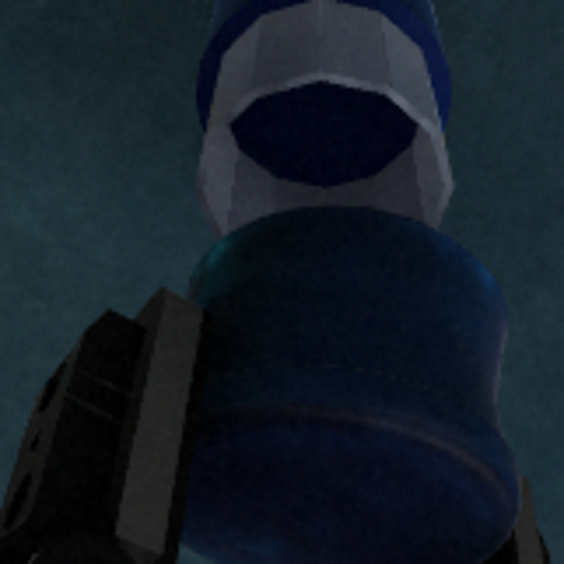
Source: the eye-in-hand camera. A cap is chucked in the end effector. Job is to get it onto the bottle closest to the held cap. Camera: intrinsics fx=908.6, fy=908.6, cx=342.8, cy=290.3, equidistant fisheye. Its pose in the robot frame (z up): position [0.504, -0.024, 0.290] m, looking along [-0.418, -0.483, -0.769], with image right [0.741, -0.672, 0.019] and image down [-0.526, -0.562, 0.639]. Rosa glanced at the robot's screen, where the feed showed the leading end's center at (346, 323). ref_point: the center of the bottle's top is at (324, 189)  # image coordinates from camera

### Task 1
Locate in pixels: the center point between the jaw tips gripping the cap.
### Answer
(317, 450)
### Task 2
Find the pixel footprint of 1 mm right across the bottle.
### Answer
6.6
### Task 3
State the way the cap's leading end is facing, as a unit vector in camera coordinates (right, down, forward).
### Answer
[0.08, -0.73, 0.67]
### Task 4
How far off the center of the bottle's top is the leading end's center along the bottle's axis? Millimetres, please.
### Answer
17.9 mm
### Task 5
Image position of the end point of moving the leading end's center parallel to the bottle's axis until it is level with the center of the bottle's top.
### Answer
(343, 248)
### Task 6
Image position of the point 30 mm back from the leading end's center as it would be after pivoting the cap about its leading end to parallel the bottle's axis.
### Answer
(351, 487)
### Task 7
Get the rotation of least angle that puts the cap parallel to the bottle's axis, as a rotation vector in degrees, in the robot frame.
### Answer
[-2, 10, 0]
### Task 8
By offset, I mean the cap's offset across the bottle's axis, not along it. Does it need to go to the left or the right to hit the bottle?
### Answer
left
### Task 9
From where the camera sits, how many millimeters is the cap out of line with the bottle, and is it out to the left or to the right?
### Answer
2.9 mm, to the right
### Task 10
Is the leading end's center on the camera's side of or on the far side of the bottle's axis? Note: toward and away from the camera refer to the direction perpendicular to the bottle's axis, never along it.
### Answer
Far side
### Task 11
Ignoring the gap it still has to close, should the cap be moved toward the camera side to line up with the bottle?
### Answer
Yes
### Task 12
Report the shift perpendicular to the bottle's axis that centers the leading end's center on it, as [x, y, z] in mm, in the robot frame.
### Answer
[5.5, 10.5, 0.0]
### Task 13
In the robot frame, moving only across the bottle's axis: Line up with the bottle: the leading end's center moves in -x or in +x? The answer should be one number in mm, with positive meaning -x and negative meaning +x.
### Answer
-5.5
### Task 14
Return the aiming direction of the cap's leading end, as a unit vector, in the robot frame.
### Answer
[0.17, 0.03, -0.99]
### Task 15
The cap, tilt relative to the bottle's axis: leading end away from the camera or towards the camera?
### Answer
Towards
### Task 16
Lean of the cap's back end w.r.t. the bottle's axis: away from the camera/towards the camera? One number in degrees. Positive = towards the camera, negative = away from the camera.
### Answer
-7.6
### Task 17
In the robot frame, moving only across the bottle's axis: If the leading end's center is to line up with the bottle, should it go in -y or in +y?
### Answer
+y
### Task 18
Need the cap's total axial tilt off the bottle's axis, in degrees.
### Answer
9.7°
